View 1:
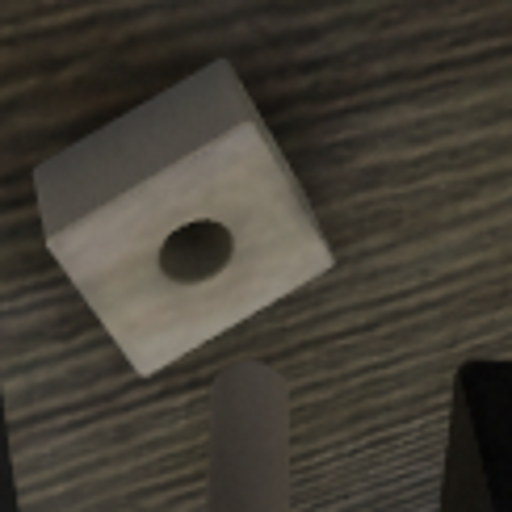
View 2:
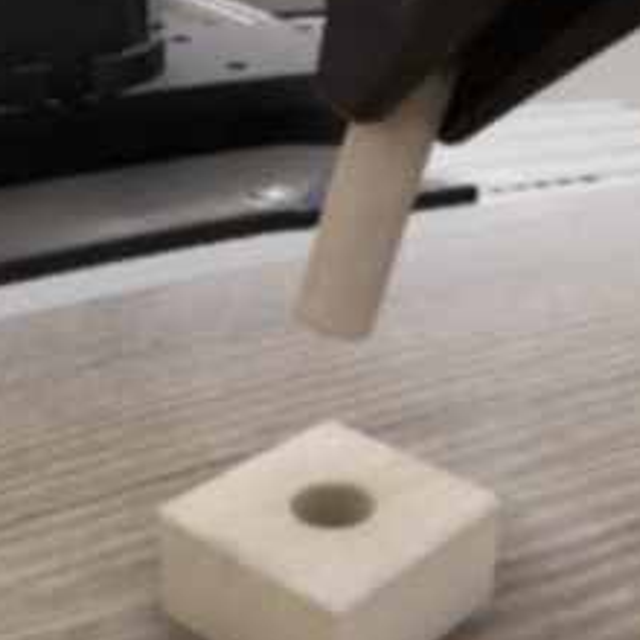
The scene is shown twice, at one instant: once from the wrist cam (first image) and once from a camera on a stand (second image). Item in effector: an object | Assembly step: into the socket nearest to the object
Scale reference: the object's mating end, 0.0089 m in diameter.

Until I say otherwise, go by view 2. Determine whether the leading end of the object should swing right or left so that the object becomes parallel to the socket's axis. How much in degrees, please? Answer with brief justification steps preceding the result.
Leading end at (331, 325)
20 mm back along its center line: (389, 148)
If it were straight, that would be at (339, 145)
The difference has a component of 51.0 px right
At about 9.87 px/mm, that's 51.0 / 9.87 = 5.2 mm
Its back end leans asin(5.2 / 20) = 15° that way, so its leading end points left
Final answer: right, 15°

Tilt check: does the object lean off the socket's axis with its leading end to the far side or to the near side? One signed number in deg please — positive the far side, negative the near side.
-7
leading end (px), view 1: (249, 386)
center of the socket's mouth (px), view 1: (197, 253)
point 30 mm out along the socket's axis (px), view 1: (260, 442)
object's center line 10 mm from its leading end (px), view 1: (248, 462)
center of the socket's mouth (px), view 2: (332, 502)
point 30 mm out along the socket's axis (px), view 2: (339, 259)
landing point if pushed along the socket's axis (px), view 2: (326, 505)
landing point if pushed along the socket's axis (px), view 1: (203, 250)

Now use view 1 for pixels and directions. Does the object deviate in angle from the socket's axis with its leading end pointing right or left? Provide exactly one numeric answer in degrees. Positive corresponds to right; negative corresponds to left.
16

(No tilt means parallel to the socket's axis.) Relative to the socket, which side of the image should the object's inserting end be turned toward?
Left
